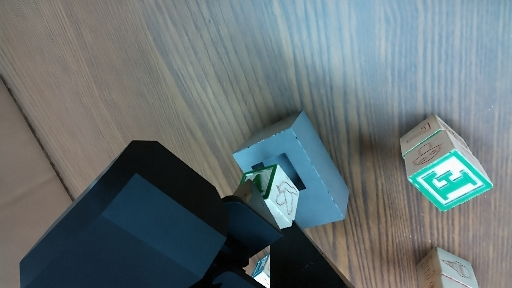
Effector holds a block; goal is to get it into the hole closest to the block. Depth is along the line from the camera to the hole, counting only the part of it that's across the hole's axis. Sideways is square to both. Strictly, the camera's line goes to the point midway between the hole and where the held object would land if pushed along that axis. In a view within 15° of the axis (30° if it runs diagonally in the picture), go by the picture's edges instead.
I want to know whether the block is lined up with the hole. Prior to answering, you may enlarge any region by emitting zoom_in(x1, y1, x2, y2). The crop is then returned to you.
zoom_in(200, 100, 330, 230)
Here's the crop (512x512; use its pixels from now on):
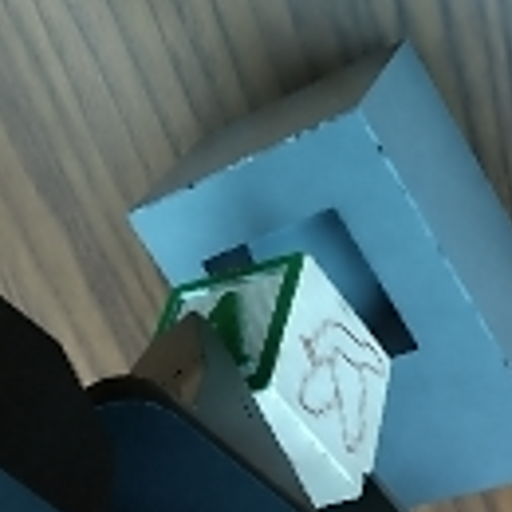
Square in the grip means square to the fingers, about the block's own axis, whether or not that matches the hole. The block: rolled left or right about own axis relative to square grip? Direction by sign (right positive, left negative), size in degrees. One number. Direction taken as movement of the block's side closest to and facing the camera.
+11
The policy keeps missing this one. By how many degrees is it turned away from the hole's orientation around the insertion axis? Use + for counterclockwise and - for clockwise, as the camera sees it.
-4°
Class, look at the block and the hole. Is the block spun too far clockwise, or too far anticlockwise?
clockwise
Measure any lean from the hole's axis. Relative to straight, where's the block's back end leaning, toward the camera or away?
It's leaning away from the camera.
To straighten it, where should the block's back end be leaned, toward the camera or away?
It should be leaned toward the camera.
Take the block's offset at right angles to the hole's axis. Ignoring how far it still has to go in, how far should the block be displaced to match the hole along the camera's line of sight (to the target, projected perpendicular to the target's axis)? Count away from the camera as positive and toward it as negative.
+10.2 mm
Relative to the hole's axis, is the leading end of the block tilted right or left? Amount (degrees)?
12 degrees left
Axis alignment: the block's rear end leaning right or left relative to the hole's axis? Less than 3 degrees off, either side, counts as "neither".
right
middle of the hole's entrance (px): [307, 304]
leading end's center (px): [281, 322]
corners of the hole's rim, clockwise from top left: [199, 262], [334, 205], [420, 348], [283, 393]
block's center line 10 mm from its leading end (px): [269, 365]
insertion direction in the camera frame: [0.36, -0.42, 0.83]
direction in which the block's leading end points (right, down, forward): [0.25, -0.66, 0.71]
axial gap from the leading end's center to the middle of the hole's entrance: 22.4 mm
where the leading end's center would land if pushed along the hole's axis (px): [317, 262]
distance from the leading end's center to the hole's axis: 10.5 mm
